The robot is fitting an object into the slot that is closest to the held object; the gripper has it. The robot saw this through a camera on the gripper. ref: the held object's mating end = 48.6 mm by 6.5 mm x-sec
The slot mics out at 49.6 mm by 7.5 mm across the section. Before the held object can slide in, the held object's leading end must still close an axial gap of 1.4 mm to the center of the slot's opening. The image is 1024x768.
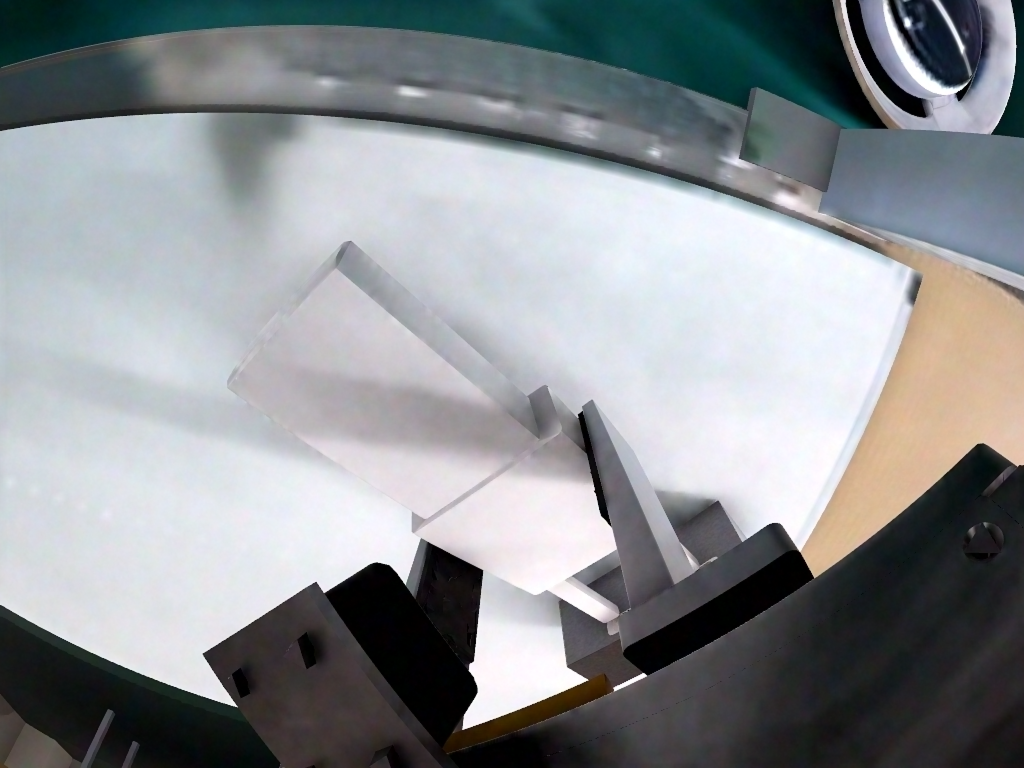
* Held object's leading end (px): (649, 592)
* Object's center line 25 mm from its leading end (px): (620, 572)
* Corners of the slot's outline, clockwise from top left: (611, 619), (710, 559), (716, 572), (614, 632)
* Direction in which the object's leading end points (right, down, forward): [0.63, 0.59, 0.50]
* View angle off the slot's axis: 41°
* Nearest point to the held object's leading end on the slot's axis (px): (661, 596)
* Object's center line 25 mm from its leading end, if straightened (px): (617, 563)

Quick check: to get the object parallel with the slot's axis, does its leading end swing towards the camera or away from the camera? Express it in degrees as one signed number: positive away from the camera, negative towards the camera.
-10

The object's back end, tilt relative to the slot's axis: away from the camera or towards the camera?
Towards

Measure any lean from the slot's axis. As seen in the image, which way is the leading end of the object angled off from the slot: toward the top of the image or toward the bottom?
top

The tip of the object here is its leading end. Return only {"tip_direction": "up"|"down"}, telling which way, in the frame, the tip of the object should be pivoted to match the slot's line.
{"tip_direction": "down"}

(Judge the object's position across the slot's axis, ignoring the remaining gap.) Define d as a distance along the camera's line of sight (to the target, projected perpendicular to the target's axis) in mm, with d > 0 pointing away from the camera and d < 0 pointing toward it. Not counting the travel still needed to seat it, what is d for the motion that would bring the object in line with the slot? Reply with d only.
-6.5

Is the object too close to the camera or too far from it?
Too far

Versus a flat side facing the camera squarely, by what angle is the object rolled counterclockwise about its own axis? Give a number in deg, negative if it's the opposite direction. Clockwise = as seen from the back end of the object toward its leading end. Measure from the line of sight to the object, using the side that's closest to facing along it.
-28
